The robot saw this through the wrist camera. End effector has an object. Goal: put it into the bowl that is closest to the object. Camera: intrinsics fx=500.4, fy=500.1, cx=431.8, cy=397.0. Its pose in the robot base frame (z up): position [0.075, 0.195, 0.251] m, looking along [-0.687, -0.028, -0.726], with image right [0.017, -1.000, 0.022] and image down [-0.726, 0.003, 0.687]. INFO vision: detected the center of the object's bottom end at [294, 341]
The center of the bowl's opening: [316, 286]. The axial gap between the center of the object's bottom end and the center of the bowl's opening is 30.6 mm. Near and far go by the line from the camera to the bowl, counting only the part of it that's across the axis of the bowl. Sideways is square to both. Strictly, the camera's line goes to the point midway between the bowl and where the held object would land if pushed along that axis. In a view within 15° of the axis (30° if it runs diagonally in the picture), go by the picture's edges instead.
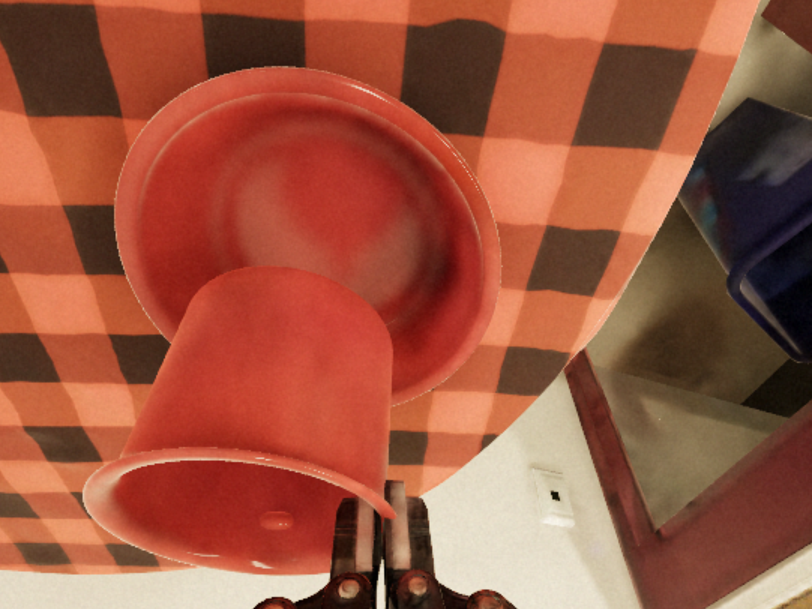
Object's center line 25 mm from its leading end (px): [283, 389]
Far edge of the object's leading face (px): [278, 394]
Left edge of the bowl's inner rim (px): [126, 223]
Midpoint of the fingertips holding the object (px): [382, 497]
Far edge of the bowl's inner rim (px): [282, 402]
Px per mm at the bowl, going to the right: 2.4
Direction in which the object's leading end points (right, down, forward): [0.00, -0.80, 0.60]
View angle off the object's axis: 49°
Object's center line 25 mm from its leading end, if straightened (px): [282, 382]
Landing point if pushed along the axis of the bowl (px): [306, 300]
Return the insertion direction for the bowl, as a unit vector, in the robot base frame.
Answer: [0.00, 0.00, -1.00]
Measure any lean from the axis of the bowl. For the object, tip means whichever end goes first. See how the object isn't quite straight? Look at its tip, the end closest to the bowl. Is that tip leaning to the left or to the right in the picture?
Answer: Left
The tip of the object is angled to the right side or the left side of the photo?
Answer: It is angled to the left side.
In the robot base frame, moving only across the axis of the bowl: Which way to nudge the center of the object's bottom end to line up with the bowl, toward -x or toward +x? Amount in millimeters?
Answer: 7.2 mm +x
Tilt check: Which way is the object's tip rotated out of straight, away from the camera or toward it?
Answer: The tip is rotated 9° toward the camera.
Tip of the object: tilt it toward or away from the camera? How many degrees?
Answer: Away, 9°
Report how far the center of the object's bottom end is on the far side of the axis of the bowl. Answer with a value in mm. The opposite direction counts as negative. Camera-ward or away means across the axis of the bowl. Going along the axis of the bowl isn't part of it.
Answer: 8.7
